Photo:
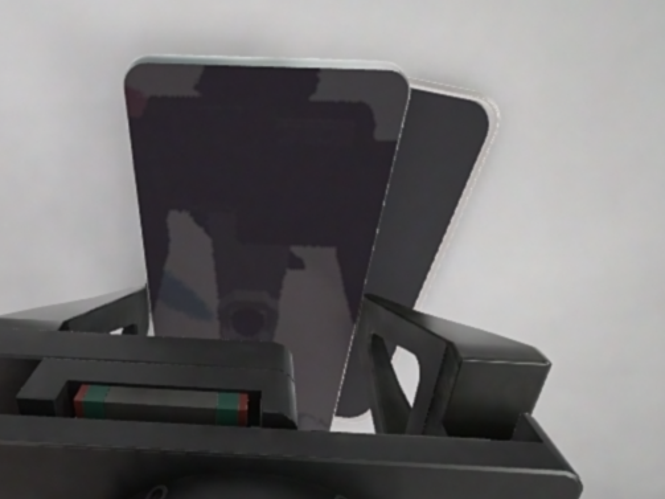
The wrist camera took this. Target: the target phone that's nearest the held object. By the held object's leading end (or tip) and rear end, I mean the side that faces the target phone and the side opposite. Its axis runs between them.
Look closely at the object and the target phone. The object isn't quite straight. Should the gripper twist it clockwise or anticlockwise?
clockwise

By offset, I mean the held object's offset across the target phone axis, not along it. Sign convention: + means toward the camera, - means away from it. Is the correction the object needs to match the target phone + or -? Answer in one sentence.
The correction is -.

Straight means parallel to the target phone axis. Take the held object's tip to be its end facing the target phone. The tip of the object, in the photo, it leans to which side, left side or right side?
right

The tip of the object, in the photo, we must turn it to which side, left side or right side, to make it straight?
left

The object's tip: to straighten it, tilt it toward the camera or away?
Away, by 9°.

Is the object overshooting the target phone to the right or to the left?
left
